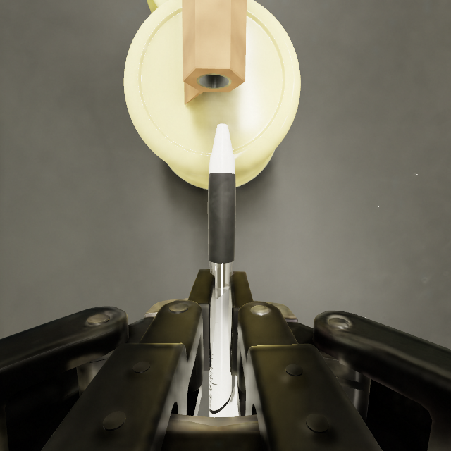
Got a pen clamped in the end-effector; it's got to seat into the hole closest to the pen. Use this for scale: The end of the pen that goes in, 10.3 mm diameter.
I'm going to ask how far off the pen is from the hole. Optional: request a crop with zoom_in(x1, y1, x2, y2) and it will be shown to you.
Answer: zoom_in(100, 0, 310, 210)
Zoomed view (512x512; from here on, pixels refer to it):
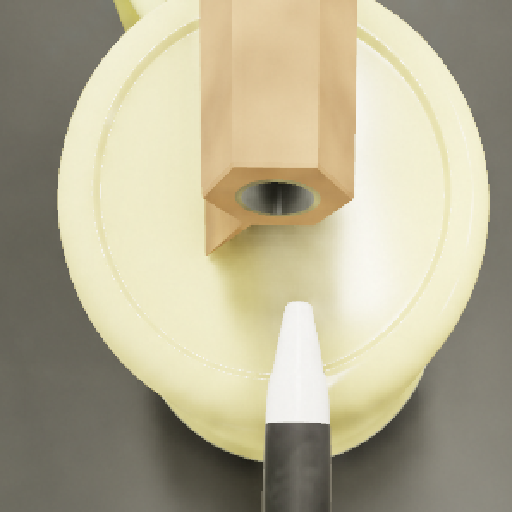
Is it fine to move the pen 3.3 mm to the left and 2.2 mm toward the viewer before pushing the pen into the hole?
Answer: Yes. It's already straight, so go ahead.
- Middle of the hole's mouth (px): (277, 199)
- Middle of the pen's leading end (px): (298, 304)
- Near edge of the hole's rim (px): (277, 182)
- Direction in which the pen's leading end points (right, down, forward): [0.01, -0.99, -0.12]
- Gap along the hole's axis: 14.8 mm
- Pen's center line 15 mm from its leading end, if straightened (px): (298, 401)
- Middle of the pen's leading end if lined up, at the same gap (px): (277, 300)
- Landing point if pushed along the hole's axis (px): (299, 206)
